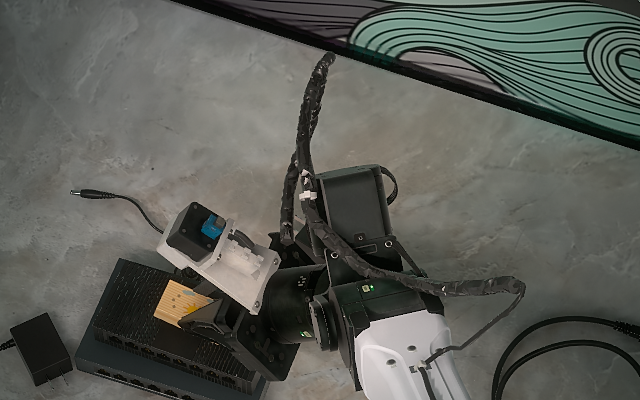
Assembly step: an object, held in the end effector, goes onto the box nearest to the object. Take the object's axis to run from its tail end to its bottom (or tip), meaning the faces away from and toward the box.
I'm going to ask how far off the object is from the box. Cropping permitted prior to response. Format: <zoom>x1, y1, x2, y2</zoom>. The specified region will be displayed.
<zoom>30, 80, 350, 400</zoom>
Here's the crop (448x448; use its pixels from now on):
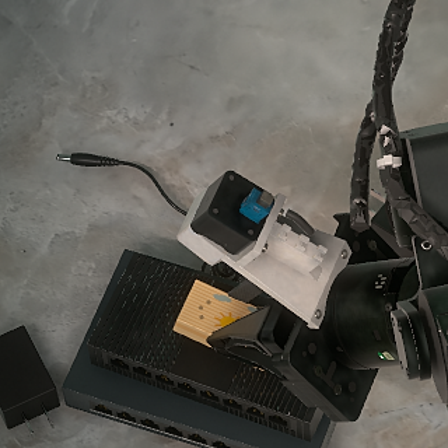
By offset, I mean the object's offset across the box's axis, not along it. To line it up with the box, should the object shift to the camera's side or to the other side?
the other side
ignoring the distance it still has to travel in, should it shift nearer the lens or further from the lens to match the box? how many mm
further from the lens, 1.8 mm
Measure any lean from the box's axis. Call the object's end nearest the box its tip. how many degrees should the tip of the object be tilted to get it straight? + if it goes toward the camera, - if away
+7°
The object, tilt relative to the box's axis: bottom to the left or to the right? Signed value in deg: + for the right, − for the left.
-12
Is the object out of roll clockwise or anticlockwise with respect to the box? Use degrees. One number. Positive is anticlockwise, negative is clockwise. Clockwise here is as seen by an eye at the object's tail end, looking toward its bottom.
+1
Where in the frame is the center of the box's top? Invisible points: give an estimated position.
(220, 335)
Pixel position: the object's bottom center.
(227, 330)
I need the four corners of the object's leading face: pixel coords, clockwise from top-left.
(191, 290), (282, 331), (264, 371), (172, 330)
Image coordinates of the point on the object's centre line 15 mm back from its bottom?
(232, 320)
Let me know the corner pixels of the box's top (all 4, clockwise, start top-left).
(134, 250), (353, 326), (310, 423), (86, 344)
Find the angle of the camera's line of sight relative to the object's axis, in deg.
24°
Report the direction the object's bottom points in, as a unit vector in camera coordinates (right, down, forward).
[-0.24, 0.44, 0.87]
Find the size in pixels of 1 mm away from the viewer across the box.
1.5
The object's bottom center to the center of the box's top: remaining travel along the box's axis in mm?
8.1 mm
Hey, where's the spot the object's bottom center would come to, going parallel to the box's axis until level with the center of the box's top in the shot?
(228, 337)
